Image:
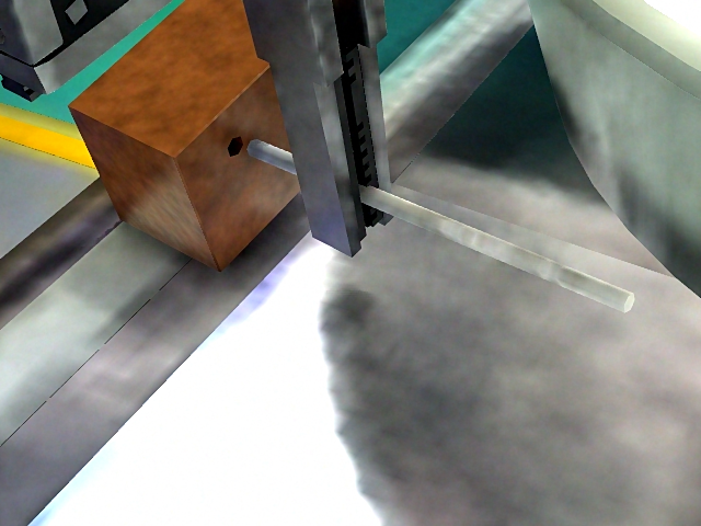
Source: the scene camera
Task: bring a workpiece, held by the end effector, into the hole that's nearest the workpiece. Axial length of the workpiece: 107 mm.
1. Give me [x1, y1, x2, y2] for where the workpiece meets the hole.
[200, 80, 310, 190]
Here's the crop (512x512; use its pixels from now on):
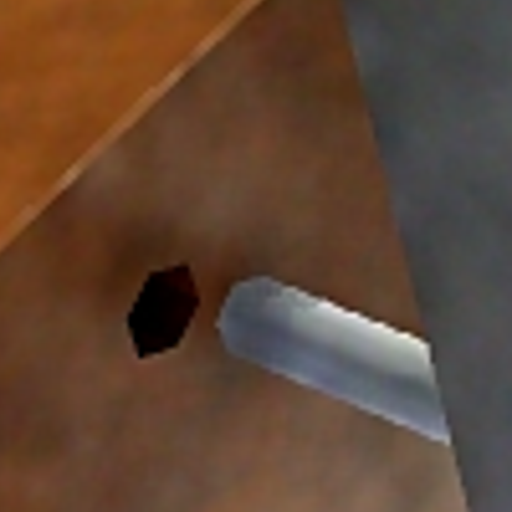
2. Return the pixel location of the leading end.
(245,314)
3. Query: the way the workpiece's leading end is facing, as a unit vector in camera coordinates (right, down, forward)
[-0.76, -0.34, 0.56]
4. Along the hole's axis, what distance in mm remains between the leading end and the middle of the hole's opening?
0.3 mm
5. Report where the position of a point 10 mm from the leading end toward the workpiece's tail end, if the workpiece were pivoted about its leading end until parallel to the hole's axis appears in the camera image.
(386,379)
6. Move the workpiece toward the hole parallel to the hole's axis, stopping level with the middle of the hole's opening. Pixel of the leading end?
(241,312)
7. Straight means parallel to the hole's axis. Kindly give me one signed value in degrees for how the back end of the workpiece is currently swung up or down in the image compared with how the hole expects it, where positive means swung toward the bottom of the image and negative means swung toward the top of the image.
-2°
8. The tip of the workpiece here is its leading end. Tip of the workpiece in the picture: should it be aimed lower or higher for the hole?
higher
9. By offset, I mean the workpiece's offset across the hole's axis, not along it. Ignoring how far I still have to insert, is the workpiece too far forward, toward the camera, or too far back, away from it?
It's too far back.
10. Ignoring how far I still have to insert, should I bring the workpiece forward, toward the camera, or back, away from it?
I should bring it forward.
